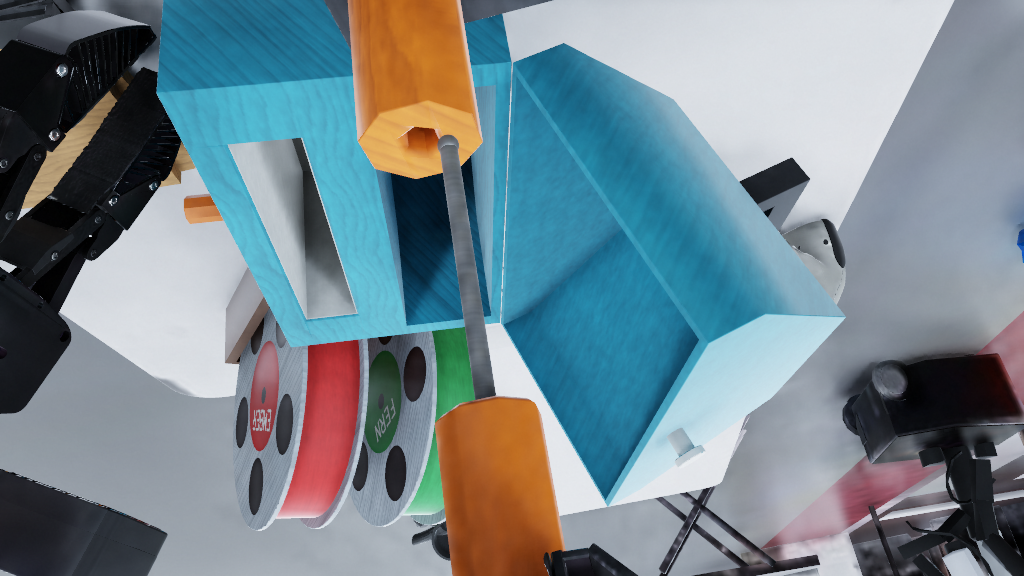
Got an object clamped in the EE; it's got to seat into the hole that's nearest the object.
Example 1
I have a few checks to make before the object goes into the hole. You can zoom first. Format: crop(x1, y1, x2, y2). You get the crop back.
crop(200, 0, 670, 470)
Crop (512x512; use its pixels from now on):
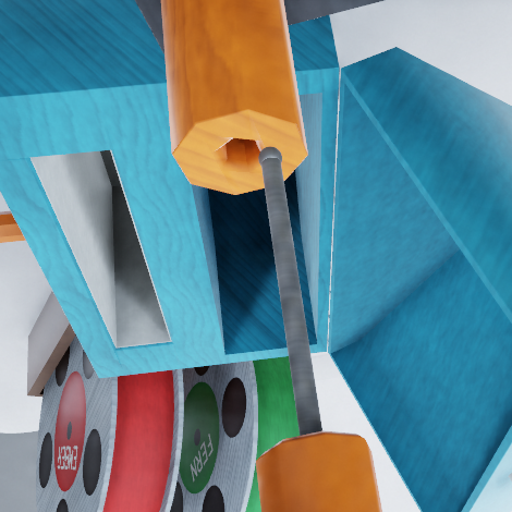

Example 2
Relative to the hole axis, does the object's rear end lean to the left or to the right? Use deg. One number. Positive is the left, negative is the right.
-1

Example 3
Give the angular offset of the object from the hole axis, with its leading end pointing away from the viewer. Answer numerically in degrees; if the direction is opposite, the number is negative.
0

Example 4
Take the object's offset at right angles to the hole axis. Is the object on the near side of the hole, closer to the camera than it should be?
Yes

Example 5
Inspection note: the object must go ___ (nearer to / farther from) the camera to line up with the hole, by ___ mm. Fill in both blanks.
Farther from, 16.3 mm

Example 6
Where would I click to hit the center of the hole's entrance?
(241, 155)

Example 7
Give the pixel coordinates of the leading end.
(268, 149)

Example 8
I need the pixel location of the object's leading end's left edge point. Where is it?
(257, 150)

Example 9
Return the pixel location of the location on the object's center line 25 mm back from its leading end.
(290, 292)

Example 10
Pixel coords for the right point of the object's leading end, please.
(280, 147)

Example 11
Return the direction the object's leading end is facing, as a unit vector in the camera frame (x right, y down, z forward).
[-0.15, -0.88, 0.45]

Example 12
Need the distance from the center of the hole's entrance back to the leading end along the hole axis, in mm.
11.9 mm

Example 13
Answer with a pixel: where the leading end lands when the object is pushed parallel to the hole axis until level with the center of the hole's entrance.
(260, 89)

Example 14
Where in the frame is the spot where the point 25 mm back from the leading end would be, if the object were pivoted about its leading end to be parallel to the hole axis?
(288, 292)

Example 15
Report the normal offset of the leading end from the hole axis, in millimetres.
16.9 mm
